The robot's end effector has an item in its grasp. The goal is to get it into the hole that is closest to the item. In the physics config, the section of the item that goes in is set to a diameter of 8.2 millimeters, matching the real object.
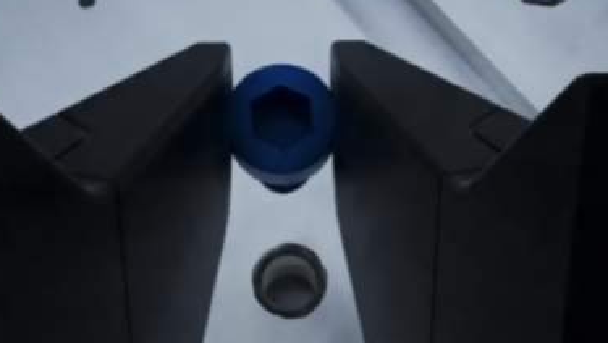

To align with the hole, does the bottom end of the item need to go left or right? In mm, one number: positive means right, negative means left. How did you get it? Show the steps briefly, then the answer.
Leading end at [282, 164], hole at [289, 280]
Gap along the axis ≈ 30.2 mm
Pushed straight in, it lands at [286, 243]
Its miss has a component of 1.1 px left
Scale that way ≈ 6.07 px/mm
Offset = 1.1 / 6.07 = 0.2 mm
Answer: +0.2
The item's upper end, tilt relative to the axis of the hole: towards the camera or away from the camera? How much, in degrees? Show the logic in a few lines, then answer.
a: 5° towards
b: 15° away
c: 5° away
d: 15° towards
If it were straight, the item would be seen about 26° from end-on
It's seen about 11° from end-on
Its upper end leans 26 - 11 = 15° towards the camera, so its leading end points away from the camera
Answer: d
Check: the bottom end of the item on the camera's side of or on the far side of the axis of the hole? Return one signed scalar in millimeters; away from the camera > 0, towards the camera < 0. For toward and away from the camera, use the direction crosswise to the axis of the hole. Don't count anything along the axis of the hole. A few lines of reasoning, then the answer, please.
Leading end at [282, 164], hole at [289, 280]
Gap along the axis ≈ 30.2 mm
Pushed straight in, it lands at [286, 243]
Its miss has a component of 36.7 px away from the camera
Scale that way ≈ 5.84 px/mm
Offset = 36.7 / 5.84 = 6.3 mm
Answer: +6.3
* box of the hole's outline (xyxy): [262, 253, 316, 307]
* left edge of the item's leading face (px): [253, 165]
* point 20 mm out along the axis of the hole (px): [287, 234]
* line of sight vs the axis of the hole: 19°
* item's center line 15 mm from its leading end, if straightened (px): [280, 112]
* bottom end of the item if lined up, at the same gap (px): [286, 205]
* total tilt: 15°
